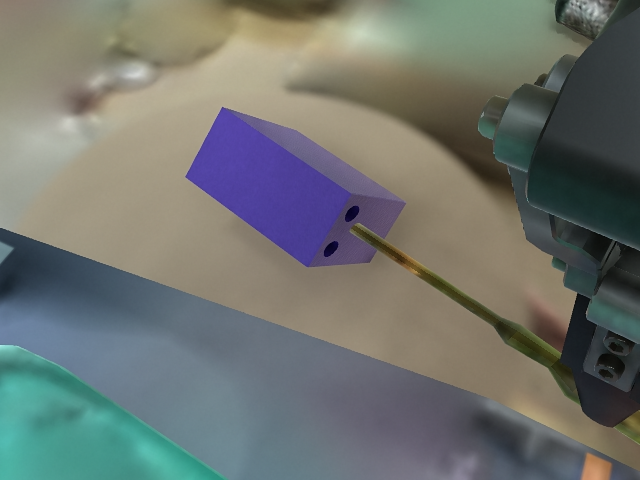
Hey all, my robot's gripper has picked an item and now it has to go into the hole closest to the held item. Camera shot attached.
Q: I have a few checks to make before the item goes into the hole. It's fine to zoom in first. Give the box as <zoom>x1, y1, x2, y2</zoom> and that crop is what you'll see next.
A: <zoom>280, 170, 420, 310</zoom>
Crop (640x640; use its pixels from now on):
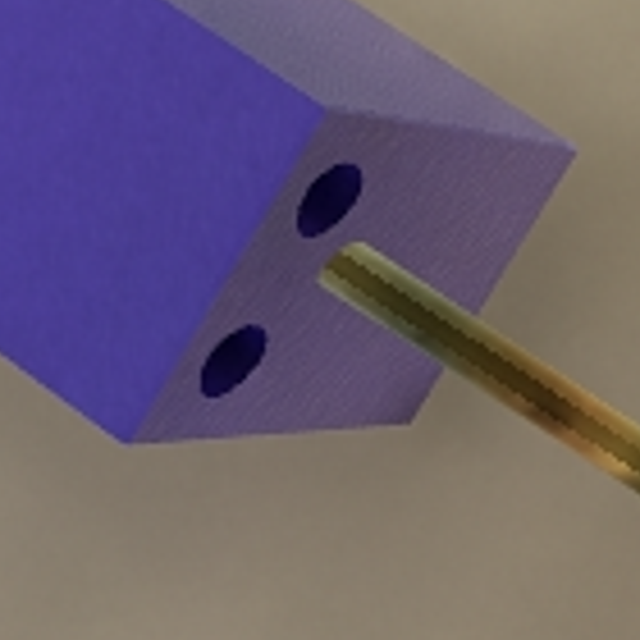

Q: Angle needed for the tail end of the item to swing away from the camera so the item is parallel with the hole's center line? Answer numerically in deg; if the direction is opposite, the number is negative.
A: -7

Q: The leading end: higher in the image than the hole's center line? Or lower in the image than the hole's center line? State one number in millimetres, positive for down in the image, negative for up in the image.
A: 2.8
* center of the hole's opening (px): [329, 200]
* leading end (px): [336, 260]
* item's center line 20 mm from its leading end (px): [609, 442]
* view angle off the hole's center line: 70 degrees
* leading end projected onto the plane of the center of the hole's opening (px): [294, 231]
